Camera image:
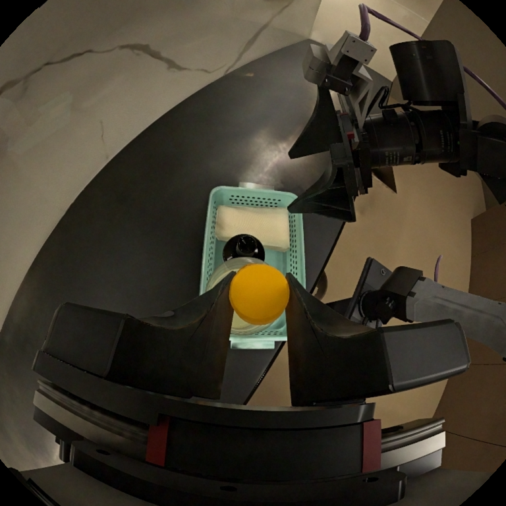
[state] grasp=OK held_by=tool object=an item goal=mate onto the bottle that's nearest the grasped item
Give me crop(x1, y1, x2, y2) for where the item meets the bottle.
crop(190, 230, 340, 380)
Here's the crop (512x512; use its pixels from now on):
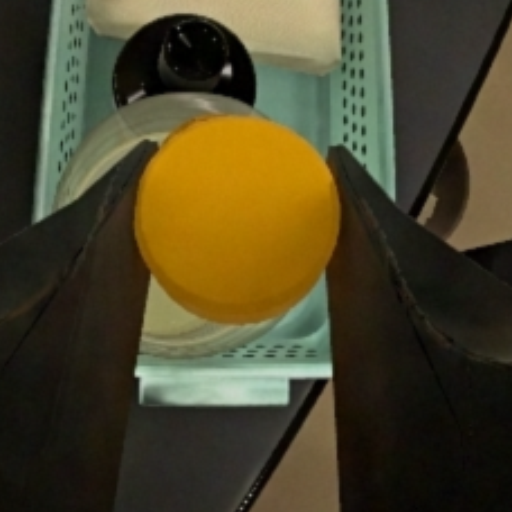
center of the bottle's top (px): [225, 177]
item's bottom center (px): [237, 232]
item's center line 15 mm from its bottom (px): [236, 209]
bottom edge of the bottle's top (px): [226, 242]
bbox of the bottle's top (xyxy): [160, 114, 289, 242]
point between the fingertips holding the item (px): [241, 135]
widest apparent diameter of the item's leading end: 187 px
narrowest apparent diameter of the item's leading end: 179 px
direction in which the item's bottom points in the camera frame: [0.04, 0.43, 0.90]
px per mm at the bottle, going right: 4.8

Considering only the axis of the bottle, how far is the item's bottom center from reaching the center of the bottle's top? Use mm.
Hard to tell from nearly end-on: roughly 17 to 34 mm. A look from the side would help.
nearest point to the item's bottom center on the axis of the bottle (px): [245, 154]
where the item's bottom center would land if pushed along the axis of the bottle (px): [219, 244]

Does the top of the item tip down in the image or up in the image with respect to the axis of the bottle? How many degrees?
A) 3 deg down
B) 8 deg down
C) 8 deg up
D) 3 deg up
C

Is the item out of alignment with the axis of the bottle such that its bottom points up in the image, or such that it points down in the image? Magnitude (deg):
down, 8 deg

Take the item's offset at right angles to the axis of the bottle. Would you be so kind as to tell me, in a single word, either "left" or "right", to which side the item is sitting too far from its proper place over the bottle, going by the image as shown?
left

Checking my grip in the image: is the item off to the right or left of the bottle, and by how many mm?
Left, 1.4 mm

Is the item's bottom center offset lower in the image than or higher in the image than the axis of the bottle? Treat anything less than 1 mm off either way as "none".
lower

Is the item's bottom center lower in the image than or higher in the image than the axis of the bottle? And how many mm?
lower, 14.0 mm
